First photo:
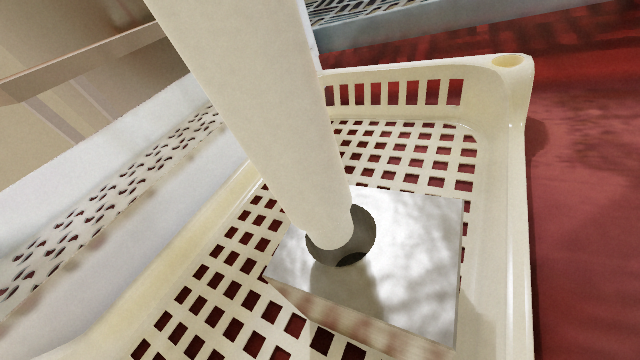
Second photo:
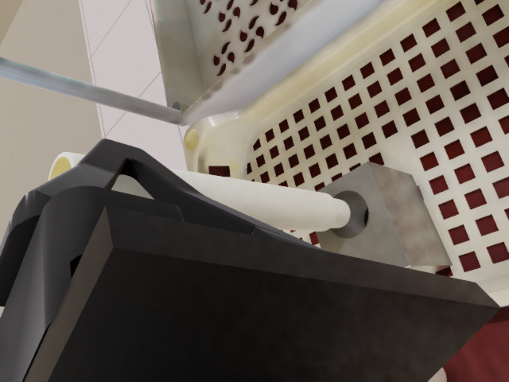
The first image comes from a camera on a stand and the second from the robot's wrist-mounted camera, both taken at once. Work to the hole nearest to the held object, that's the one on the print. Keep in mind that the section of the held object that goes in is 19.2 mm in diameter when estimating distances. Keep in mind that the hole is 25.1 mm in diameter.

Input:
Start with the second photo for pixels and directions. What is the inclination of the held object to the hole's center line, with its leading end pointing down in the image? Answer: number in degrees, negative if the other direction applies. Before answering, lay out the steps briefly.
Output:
Leading end at (338, 213)
50 mm back along its center line: (273, 207)
If it were straight, that would be at (274, 205)
The difference has a component of 1.9 px down in the image
At about 2.29 px/mm, that's 1.9 / 2.29 = 0.8 mm
Its rear end leans asin(0.8 / 50) = 1° that way, so its leading end points up in the image
=> -1

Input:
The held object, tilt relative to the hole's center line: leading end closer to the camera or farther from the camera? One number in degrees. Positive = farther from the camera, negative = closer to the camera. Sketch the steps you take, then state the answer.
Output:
If it were straight, the held object would be seen about 33° from end-on
It's seen about 34° from end-on
Its rear end leans 34 - 33 = 1° farther from the camera, so its leading end points closer to the camera
=> -1

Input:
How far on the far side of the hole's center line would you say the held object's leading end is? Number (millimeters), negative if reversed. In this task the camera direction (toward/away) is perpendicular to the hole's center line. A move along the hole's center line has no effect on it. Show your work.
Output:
The second photo: leading end at (338, 213), hole at (346, 214)
The first photo: leading end at (331, 229), hole at (339, 231)
Let g be the gap along the axis, d the offset away from the second photo's camera, and s the offset downward in the second photo
s ≈ 0.2 mm
In the second photo it looks 4.5 mm out along the axis: 0.53 g + 0.85 d = 4.5
In the first photo it looks 1.7 mm out along the axis: 0.56 g - 0.27 d - 0.78 s = 1.7
Solving: g = 4.5 mm, d = 2.5 mm
=> 2.5
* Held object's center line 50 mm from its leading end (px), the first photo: (265, 86)
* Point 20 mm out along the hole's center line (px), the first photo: (324, 194)
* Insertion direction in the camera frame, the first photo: [0.27, 0.68, 0.68]
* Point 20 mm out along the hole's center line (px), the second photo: (324, 211)
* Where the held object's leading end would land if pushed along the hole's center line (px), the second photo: (342, 214)
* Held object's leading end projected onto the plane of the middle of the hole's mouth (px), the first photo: (334, 236)

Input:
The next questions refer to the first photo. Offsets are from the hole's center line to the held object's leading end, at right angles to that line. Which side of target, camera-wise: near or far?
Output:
Near.
